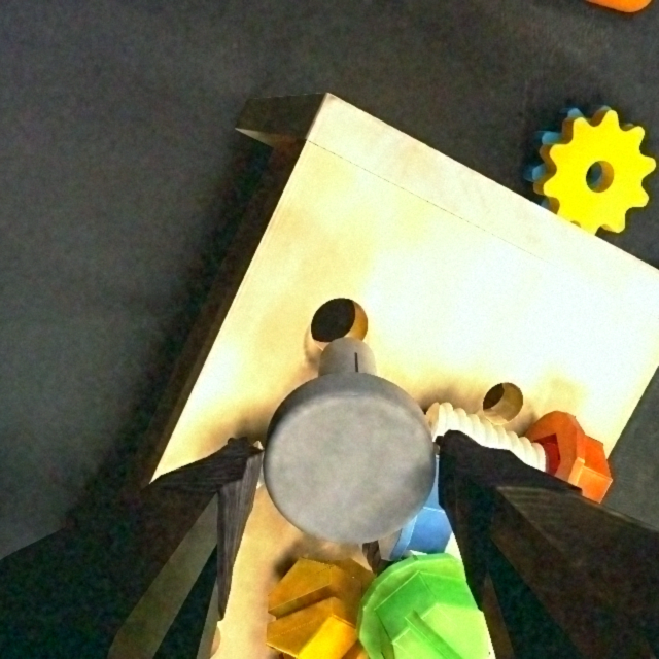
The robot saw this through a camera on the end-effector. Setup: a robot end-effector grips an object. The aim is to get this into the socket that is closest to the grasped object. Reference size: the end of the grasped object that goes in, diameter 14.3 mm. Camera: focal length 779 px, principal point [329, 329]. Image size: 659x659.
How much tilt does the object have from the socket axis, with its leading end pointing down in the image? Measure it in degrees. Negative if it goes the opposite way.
-4
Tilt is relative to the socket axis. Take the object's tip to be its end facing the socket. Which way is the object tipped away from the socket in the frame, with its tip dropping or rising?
rising
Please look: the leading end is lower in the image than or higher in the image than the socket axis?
lower
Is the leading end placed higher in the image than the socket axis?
no
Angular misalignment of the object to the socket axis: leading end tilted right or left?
right
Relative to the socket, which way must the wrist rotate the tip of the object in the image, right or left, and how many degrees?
Left, 15 degrees
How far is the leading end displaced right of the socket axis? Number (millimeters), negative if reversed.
-0.6
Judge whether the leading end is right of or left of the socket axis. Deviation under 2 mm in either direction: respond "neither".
neither
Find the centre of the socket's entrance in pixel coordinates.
[339, 326]
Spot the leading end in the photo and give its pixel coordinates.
[347, 362]
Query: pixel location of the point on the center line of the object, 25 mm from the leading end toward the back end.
[348, 404]
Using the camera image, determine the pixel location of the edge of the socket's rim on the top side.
[339, 297]
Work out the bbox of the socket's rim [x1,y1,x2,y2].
[311, 297, 367, 354]
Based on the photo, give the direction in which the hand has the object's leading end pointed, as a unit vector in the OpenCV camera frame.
[0.02, -0.33, 0.94]
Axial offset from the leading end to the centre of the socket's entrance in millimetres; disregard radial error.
9.7 mm
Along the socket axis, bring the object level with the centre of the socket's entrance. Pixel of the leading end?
[337, 351]
